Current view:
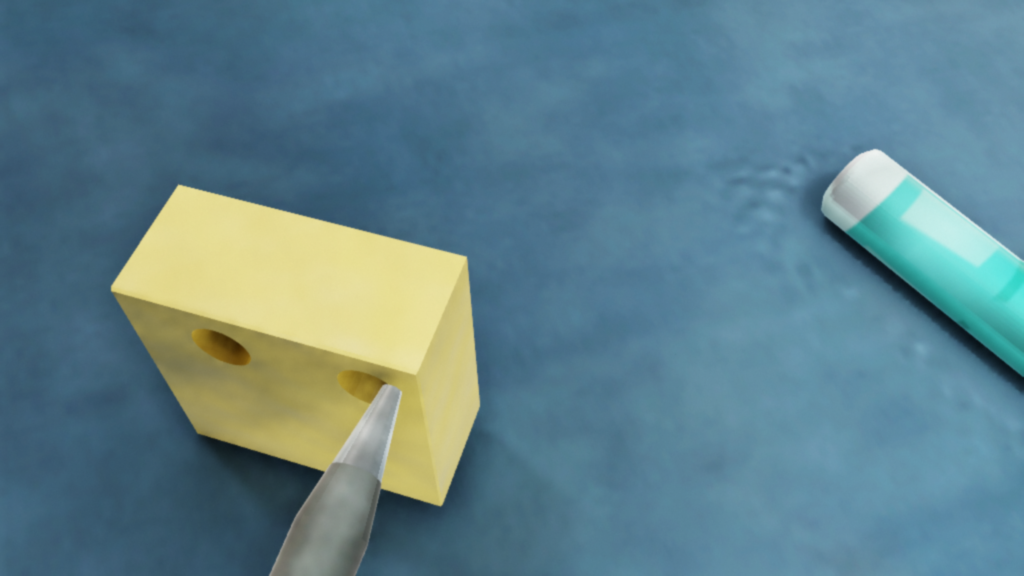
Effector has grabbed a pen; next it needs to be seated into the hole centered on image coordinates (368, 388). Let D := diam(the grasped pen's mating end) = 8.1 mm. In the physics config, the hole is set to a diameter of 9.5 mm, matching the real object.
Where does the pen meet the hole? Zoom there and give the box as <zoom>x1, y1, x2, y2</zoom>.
<zoom>250, 250, 570, 570</zoom>
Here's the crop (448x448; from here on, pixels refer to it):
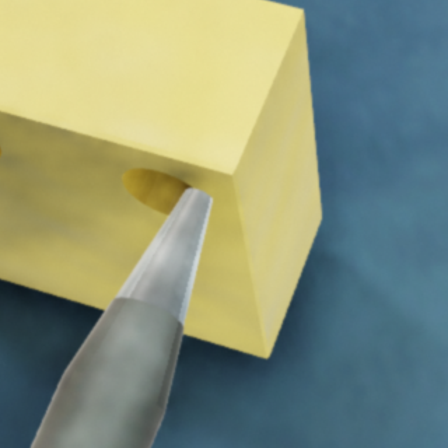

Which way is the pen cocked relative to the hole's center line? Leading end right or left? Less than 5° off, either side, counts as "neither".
neither

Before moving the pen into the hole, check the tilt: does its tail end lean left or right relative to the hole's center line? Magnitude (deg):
Right, 1°

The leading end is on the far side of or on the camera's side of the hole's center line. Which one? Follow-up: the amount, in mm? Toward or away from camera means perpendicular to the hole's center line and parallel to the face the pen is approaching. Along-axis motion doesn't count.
Camera's side, 8.4 mm
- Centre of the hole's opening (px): [165, 194]
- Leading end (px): [199, 195]
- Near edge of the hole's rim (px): [172, 176]
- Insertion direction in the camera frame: [0.30, -0.79, 0.54]
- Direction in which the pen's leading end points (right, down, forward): [0.30, -0.80, 0.51]
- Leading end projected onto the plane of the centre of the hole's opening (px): [208, 174]
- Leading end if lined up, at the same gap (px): [155, 214]
